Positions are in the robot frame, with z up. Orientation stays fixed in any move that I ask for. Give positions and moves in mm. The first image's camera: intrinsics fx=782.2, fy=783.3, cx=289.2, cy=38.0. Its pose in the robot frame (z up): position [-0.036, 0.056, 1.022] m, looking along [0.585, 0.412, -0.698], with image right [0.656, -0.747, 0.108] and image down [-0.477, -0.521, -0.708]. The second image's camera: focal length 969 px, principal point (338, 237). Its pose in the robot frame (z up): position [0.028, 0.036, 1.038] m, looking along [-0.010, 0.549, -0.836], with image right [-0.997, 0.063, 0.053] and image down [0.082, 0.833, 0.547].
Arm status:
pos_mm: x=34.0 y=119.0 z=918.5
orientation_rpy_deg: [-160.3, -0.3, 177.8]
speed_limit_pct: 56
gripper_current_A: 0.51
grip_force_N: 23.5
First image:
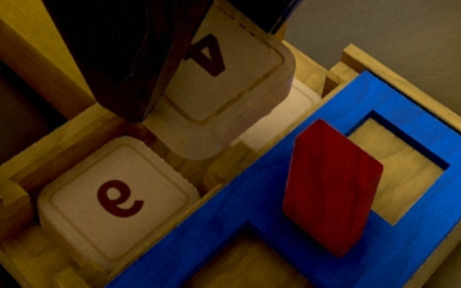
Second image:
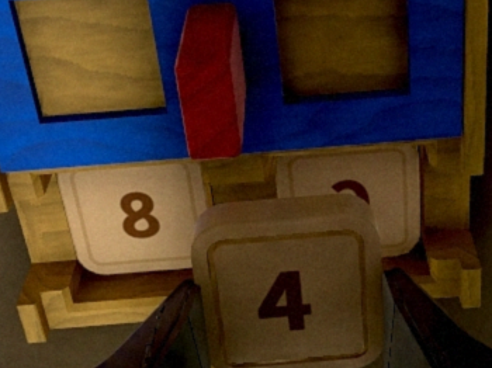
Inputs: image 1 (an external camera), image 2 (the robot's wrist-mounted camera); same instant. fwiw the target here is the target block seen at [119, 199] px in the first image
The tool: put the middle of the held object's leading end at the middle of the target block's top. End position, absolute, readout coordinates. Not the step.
x=22.8 y=130.1 z=879.6
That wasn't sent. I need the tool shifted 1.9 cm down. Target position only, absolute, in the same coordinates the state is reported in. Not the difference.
x=34.0 y=119.0 z=899.5
